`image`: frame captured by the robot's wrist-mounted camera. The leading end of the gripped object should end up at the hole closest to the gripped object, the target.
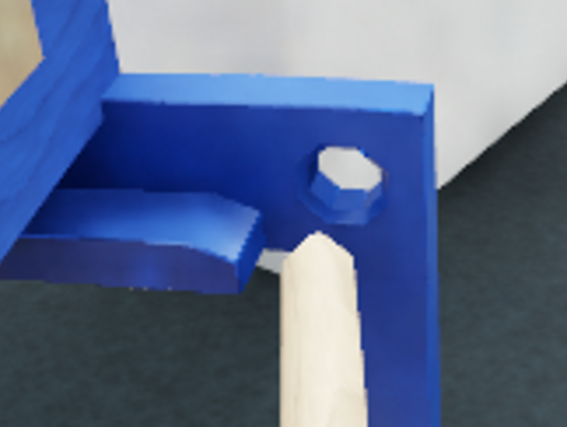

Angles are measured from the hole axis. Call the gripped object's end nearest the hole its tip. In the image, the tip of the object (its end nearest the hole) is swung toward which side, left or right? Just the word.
left
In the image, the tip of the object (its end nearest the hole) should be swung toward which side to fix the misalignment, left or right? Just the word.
right
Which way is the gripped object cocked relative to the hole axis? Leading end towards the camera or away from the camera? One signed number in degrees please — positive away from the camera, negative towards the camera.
11
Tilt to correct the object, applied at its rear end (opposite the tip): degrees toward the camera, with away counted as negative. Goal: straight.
-11°
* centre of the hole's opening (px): (341, 184)
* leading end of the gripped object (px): (317, 245)
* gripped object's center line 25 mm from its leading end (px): (322, 372)
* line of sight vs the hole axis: 36°
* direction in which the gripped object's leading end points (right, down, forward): [-0.07, -0.68, 0.73]
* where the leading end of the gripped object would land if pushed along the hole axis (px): (341, 186)
